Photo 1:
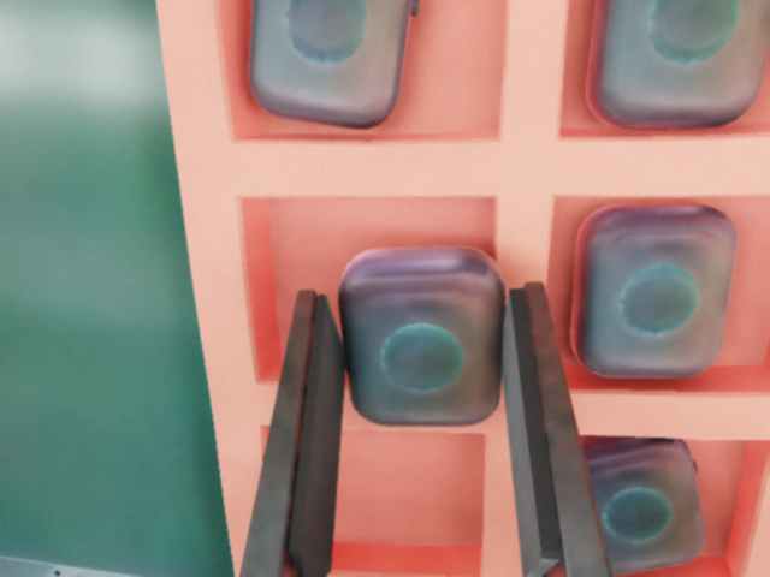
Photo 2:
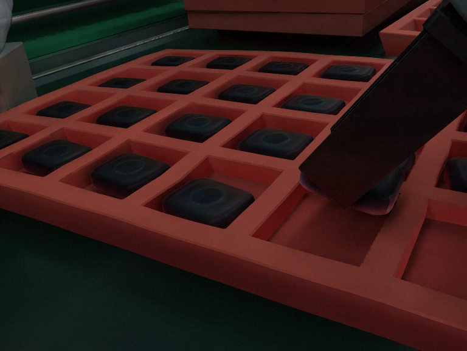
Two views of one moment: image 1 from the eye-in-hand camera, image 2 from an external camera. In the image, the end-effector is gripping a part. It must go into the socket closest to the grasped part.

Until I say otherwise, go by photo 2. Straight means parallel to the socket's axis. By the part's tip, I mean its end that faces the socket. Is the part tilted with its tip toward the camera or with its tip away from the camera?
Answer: It's tilted 4° with its tip away from the camera.

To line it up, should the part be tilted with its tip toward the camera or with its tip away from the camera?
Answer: Tilt it 4° with its tip toward the camera.

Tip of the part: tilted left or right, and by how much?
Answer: Left by 11°

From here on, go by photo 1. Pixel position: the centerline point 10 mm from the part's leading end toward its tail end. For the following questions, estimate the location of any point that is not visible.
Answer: (422, 353)

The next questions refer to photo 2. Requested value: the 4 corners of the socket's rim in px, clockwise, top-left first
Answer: (305, 174), (400, 193), (360, 267), (250, 236)

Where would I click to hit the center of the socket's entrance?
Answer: (329, 213)

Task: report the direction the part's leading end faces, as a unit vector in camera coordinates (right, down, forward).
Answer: [-0.09, 0.82, 0.56]

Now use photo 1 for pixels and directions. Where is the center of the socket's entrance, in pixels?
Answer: (369, 297)

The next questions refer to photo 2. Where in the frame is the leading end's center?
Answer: (349, 185)

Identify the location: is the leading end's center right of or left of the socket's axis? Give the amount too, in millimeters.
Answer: right, 10.0 mm

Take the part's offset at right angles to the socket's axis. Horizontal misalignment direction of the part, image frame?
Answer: right

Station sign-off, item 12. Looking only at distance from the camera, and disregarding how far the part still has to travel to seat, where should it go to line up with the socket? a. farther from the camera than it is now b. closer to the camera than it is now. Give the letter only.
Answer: b

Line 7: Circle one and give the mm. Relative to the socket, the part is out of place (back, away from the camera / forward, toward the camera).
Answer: Back, away from the camera, 12.4 mm

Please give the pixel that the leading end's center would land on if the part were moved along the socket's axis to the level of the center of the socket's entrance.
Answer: (348, 201)

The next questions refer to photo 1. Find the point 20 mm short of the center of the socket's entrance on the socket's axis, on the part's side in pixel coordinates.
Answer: (359, 323)

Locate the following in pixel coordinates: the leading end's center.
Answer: (423, 330)

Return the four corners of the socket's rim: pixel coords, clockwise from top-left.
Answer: (239, 197), (499, 197), (489, 390), (256, 383)

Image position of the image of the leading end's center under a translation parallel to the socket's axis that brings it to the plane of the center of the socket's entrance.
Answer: (423, 316)

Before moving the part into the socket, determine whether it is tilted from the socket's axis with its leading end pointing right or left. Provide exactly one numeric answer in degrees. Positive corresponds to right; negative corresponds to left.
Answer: -2
